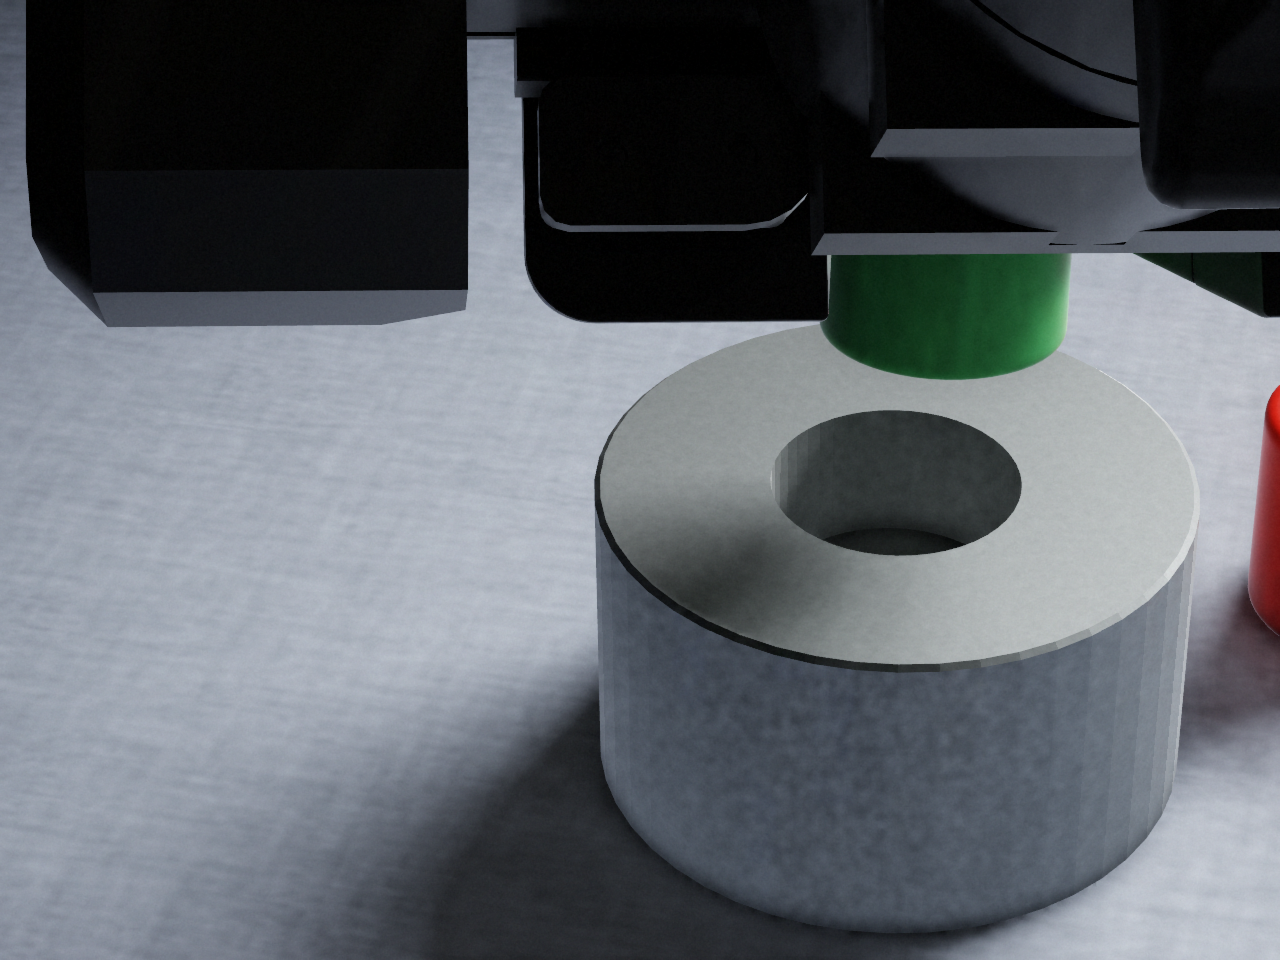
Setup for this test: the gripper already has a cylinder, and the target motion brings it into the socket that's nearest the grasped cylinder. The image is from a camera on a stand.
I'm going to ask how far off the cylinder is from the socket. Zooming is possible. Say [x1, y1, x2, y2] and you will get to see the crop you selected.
[770, 90, 1280, 600]
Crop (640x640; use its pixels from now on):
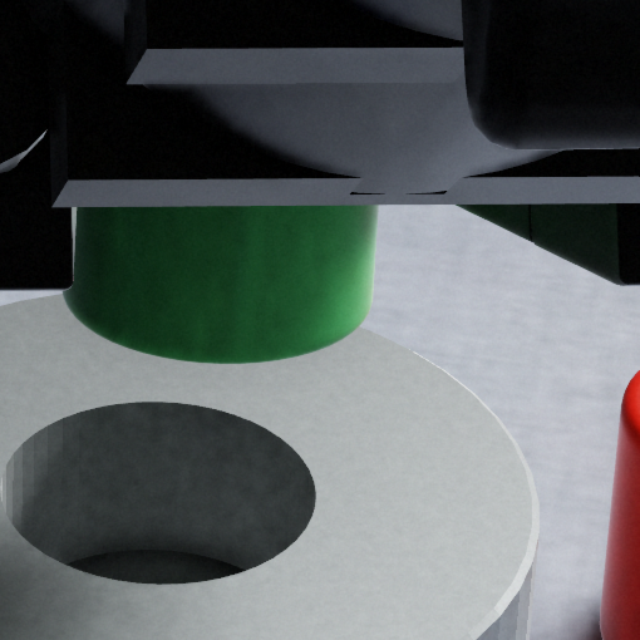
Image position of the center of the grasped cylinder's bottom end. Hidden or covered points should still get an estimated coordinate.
(216, 303)
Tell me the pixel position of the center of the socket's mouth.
(157, 490)
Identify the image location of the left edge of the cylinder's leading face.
(60, 297)
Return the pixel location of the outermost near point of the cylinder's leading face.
(214, 369)
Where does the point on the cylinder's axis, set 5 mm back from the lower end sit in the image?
(218, 253)
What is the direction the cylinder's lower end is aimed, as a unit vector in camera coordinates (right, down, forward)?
[-0.01, 0.89, 0.45]
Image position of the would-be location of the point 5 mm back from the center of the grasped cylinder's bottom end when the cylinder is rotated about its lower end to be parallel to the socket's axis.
(218, 257)
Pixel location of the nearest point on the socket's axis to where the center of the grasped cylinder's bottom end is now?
(163, 310)
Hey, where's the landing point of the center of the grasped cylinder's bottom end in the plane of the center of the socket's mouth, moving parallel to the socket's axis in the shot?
(208, 483)
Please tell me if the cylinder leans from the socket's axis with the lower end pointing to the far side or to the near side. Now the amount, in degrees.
Near side, 8.8°
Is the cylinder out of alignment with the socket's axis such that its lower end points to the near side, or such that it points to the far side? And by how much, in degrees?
Near side, 8.8°
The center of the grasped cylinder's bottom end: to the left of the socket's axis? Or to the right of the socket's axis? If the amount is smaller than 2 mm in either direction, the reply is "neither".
Right
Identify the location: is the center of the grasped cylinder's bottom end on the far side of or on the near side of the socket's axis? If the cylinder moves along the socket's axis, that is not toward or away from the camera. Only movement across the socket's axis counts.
Far side
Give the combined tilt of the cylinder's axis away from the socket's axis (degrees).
8.8°
